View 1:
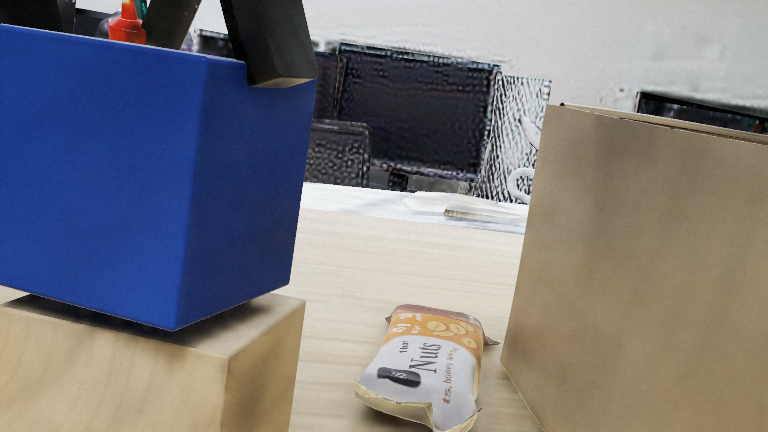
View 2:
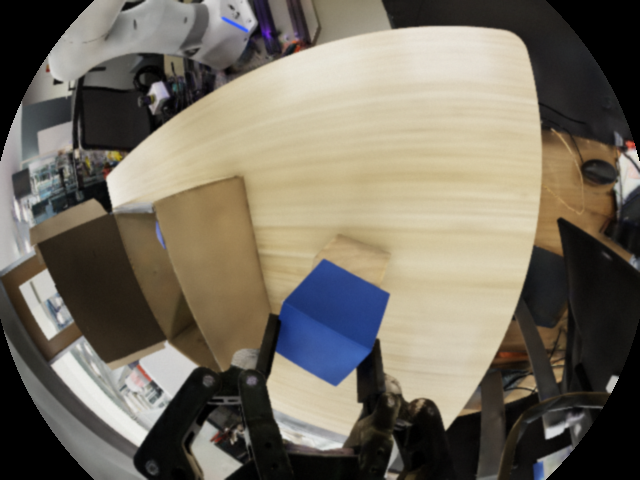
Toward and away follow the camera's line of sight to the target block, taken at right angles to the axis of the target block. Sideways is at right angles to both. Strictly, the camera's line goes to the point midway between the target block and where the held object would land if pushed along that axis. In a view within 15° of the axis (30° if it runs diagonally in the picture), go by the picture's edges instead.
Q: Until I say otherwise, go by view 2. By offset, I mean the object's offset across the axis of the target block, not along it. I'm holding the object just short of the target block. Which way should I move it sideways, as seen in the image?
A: Left.
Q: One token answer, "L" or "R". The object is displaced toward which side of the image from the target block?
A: R
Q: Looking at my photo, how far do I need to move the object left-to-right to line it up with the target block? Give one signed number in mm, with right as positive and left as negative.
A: -5 mm
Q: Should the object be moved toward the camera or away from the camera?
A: away from the camera
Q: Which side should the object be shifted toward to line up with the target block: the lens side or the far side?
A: the far side
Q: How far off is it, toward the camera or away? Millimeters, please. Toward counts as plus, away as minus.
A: +5 mm
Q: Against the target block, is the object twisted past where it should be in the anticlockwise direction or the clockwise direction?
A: clockwise
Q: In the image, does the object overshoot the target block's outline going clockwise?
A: Yes.
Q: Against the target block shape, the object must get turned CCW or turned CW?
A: CCW
